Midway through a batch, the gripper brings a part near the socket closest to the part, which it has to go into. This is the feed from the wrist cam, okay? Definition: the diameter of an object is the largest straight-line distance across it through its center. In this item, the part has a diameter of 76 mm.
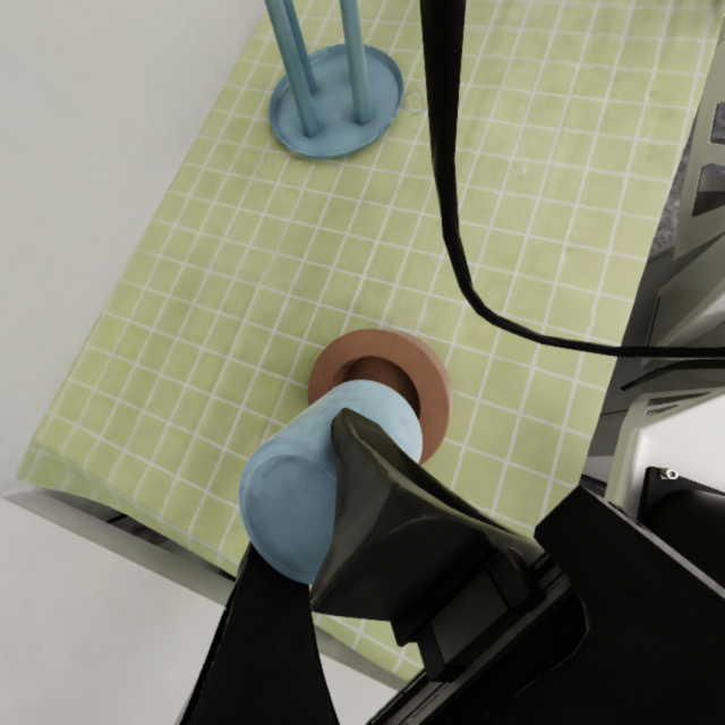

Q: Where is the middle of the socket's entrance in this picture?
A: x=370, y=404

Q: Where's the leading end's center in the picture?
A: x=364, y=436

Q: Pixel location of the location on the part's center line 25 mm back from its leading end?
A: x=350, y=451

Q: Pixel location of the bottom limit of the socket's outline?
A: x=370, y=450

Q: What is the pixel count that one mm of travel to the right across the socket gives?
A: 1.2

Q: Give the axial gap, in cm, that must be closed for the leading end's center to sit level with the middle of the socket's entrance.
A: 3.6 cm

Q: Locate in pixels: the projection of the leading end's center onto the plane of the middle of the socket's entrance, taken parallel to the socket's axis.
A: x=381, y=419

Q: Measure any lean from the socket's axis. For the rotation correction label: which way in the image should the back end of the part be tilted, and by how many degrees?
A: Left, 4.4°

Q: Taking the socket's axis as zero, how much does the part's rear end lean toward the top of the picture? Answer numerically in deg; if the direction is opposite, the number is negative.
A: 2.9

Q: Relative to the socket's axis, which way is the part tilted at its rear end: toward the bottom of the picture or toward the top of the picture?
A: Up

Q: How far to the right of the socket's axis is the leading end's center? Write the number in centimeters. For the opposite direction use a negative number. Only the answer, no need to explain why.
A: 0.8

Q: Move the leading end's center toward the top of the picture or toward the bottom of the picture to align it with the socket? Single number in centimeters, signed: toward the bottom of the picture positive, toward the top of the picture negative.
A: -1.1

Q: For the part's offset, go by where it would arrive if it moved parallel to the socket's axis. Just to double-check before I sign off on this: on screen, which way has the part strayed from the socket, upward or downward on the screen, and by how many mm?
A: Downward, 11 mm

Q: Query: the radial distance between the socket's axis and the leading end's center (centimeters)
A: 1.4
